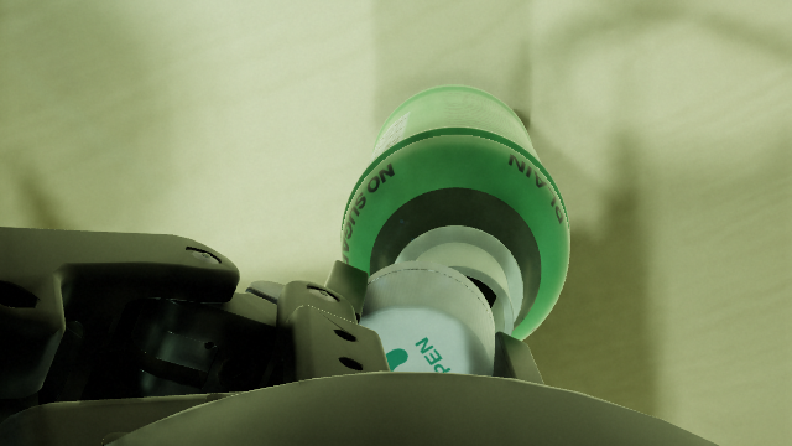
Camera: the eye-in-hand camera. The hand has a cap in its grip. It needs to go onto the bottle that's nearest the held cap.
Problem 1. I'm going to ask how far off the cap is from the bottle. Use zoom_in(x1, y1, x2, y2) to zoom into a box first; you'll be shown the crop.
zoom_in(270, 150, 560, 440)
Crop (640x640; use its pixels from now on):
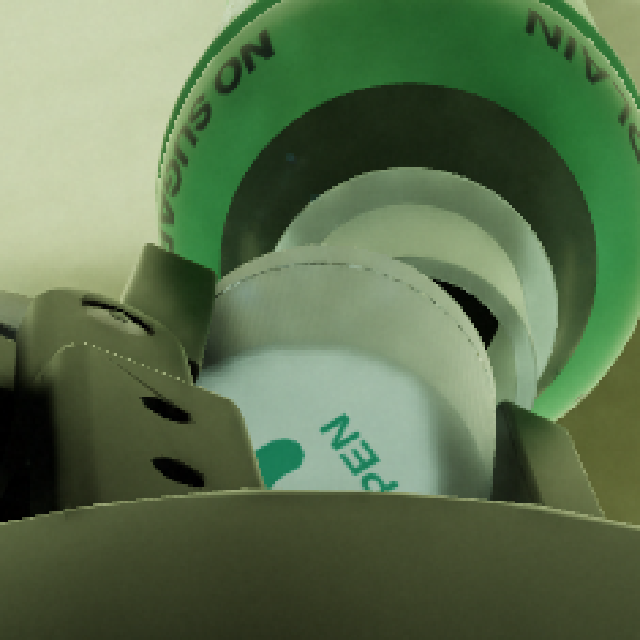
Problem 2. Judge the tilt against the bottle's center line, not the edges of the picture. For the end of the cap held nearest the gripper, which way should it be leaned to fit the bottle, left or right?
right
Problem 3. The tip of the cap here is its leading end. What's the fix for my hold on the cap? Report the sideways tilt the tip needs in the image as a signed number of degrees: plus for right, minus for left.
-2°
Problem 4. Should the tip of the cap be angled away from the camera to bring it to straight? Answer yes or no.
yes
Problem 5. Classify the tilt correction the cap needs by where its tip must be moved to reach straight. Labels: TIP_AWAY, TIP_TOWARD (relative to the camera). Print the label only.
TIP_AWAY
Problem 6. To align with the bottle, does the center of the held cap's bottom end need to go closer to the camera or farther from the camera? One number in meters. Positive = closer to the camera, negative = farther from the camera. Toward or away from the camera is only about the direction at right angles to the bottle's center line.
-0.0028
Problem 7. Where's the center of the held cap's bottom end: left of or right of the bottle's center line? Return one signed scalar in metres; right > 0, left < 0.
-0.0078
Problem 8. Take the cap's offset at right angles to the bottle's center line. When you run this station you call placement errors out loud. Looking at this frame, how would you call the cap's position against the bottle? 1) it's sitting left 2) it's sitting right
1
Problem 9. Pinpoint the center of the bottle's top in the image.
(410, 378)
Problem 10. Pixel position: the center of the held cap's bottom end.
(329, 398)
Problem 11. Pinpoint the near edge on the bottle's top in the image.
(414, 255)
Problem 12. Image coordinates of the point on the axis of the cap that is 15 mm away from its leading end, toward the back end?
(316, 474)
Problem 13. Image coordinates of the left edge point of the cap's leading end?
(165, 389)
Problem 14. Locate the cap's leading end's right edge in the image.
(495, 406)
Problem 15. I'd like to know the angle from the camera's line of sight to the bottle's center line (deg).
21 deg
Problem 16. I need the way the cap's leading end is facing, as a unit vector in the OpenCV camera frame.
[0.10, -0.32, 0.94]
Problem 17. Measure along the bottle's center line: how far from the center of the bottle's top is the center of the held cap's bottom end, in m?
0.0135 m
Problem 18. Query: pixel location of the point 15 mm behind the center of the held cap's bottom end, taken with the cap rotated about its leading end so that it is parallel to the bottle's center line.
(323, 462)
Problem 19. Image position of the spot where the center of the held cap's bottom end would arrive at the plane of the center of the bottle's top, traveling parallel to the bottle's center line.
(333, 349)
